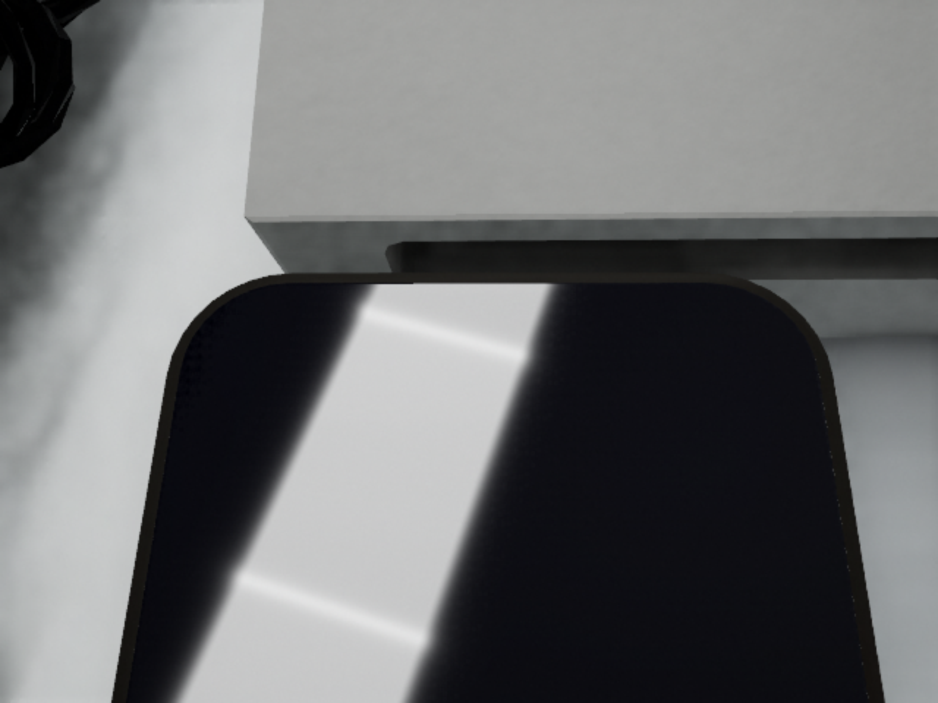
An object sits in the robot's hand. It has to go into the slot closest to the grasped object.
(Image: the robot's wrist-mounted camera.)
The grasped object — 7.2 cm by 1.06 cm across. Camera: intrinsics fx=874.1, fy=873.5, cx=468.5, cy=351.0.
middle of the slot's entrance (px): (686, 261)
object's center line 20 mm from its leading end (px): (494, 450)
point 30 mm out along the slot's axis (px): (699, 503)
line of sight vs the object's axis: 62.2°
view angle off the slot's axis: 68.6°
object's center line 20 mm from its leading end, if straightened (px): (494, 456)
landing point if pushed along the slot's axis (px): (496, 238)
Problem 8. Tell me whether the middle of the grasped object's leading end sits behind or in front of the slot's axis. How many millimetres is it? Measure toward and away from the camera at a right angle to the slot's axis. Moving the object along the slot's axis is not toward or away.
in front, 10 mm
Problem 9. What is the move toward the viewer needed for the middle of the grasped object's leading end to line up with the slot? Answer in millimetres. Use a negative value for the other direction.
-10
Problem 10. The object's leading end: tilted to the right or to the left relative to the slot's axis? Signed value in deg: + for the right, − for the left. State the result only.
-0.9
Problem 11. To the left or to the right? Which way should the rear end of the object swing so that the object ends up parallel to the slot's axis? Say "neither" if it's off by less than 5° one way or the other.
neither
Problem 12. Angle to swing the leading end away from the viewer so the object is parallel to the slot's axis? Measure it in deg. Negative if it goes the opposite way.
-7.6
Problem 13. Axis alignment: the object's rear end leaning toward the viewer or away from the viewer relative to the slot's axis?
toward
